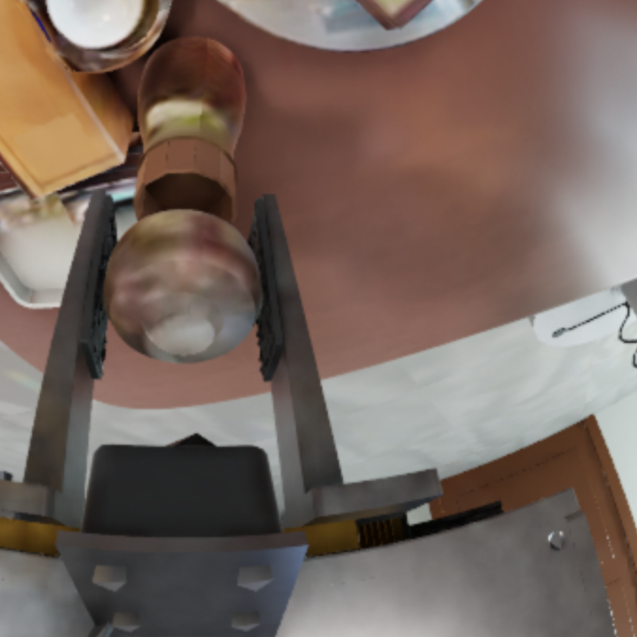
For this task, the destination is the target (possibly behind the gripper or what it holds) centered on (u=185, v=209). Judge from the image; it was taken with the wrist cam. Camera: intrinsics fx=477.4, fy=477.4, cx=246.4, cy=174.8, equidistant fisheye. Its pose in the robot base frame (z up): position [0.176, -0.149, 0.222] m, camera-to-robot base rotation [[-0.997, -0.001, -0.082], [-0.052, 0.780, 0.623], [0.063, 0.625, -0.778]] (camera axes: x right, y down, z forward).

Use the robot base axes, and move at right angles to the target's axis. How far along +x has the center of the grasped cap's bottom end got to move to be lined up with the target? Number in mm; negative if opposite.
0.6
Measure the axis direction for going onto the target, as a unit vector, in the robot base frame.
[0.00, 0.00, -1.00]
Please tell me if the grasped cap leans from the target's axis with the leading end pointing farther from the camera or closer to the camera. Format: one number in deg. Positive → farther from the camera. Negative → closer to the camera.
11.1
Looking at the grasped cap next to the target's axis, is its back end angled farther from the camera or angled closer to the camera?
Closer
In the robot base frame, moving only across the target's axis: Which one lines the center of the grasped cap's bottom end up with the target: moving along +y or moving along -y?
+y
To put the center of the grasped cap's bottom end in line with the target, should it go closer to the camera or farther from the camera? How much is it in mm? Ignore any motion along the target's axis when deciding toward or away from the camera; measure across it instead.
Farther, 7.8 mm
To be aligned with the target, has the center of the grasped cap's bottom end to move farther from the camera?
Yes
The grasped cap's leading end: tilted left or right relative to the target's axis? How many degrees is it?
Left, 1.1°
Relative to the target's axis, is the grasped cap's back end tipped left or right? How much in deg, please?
Right, 1.1°
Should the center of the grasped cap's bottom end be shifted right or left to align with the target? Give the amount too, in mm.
0.0 mm
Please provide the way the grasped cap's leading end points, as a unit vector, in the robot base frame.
[0.03, 0.19, -0.98]
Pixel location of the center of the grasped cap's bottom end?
(182, 268)
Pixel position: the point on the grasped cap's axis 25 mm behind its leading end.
(182, 331)
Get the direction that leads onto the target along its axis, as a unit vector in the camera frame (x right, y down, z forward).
[-0.06, -0.63, 0.78]
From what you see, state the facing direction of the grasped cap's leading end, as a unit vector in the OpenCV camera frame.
[-0.10, -0.46, 0.88]
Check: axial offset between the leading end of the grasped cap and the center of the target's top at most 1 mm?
No
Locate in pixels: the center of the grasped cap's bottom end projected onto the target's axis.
(182, 285)
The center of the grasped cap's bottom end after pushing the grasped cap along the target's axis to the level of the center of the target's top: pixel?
(186, 192)
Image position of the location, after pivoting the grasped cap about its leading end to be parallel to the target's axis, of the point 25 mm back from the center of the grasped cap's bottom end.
(180, 343)
